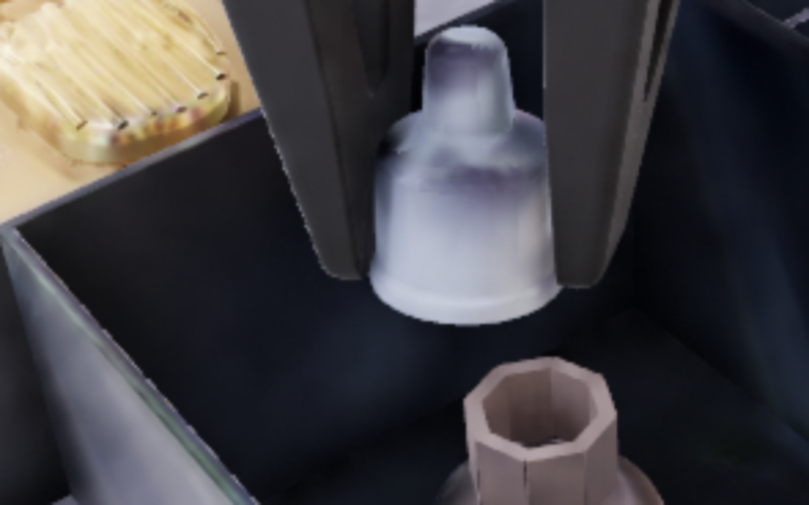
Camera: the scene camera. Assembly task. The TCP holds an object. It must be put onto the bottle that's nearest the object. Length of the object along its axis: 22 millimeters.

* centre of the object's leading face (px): [465, 277]
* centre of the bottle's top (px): [539, 407]
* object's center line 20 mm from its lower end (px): [465, 58]
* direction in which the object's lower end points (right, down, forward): [0.05, 0.86, 0.51]
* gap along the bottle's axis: 6.4 mm
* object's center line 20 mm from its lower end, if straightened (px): [449, 83]
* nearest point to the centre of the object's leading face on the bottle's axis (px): [536, 350]
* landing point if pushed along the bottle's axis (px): [470, 334]
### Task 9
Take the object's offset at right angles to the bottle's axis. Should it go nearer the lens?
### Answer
Yes
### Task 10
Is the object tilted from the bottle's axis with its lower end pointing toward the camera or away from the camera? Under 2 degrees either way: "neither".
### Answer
toward
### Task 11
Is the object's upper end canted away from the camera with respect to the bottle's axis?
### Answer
yes
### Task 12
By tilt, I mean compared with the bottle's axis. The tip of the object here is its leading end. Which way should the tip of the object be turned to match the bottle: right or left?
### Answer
Right
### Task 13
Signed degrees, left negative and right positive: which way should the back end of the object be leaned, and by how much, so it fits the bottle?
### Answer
-4°
